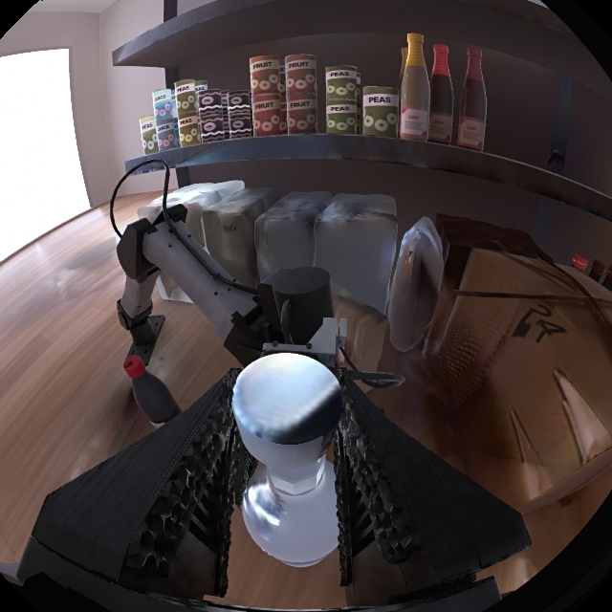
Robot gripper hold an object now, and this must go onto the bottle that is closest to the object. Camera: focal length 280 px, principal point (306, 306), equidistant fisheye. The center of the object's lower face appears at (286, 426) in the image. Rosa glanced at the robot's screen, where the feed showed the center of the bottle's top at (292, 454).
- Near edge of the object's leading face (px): (294, 470)
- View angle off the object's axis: 28°
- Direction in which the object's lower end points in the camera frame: [-0.05, 0.79, 0.61]
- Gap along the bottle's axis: 34 mm
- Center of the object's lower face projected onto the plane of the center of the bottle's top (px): (292, 460)
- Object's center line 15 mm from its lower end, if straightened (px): (283, 404)

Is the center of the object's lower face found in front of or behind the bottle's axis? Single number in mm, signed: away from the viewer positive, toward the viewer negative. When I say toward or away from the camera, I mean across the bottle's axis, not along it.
-3

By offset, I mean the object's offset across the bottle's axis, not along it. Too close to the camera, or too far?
Too close.

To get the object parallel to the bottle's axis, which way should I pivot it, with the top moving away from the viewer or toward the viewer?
Away

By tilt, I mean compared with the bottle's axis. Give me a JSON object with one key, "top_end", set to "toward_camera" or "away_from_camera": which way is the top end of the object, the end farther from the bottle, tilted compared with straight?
{"top_end": "toward_camera"}
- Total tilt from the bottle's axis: 4°
